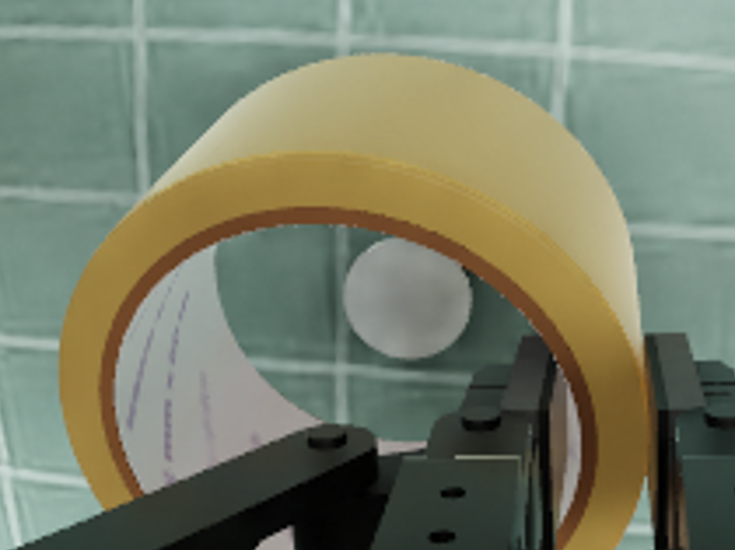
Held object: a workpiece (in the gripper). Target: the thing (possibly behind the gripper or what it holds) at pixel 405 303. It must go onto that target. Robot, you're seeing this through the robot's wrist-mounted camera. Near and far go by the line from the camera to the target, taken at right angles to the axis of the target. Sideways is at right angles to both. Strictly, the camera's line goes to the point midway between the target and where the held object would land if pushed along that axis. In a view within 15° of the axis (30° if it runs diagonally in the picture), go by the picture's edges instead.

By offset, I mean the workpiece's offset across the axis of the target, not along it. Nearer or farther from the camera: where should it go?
farther
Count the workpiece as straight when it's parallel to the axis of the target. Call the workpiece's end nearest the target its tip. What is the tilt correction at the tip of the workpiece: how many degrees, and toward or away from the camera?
7° away from the camera
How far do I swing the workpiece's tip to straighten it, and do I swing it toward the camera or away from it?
7°, away from the camera
